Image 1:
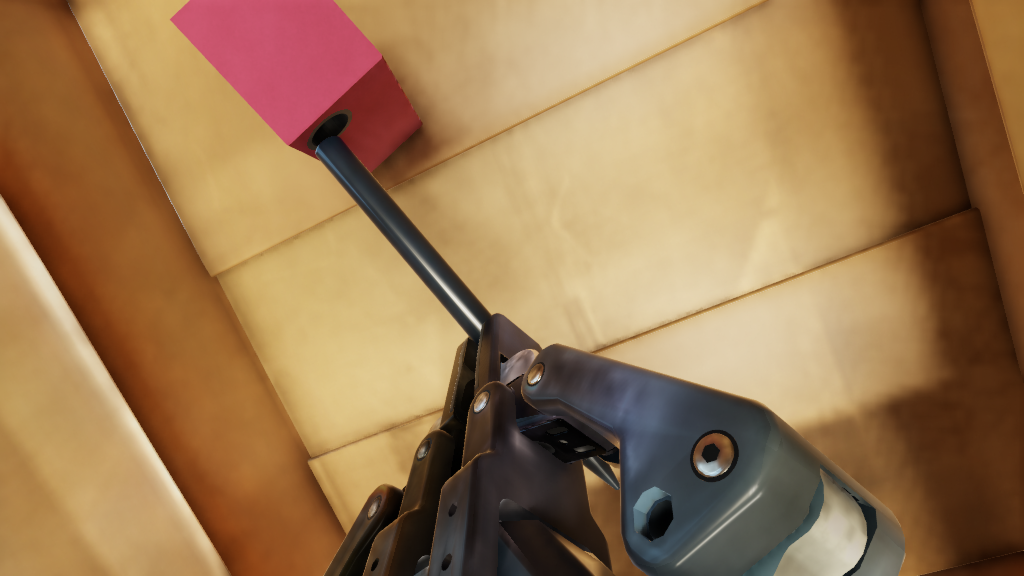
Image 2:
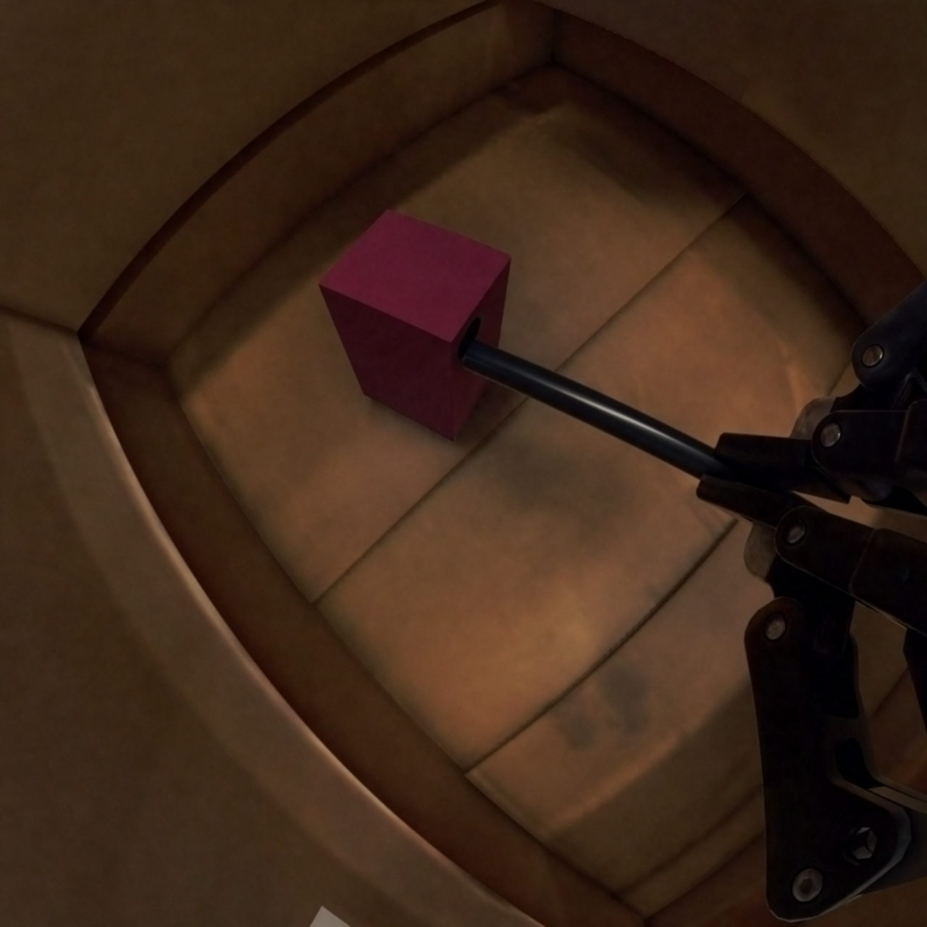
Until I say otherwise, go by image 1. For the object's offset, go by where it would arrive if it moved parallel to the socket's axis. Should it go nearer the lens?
Yes

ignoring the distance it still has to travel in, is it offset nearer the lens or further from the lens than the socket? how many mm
further from the lens, 1.8 mm

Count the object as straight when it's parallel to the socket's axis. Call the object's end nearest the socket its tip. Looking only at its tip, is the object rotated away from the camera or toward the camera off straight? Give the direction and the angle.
Away from the camera, 8.6°

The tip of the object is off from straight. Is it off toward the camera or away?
away

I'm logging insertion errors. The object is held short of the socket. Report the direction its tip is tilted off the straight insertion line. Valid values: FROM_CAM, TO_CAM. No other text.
FROM_CAM

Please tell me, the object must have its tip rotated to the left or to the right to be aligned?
To the left.

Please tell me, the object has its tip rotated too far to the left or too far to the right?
Too far to the right.

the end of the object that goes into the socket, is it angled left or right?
right

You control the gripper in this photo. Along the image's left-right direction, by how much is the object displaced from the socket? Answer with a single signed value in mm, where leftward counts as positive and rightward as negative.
+4.2 mm
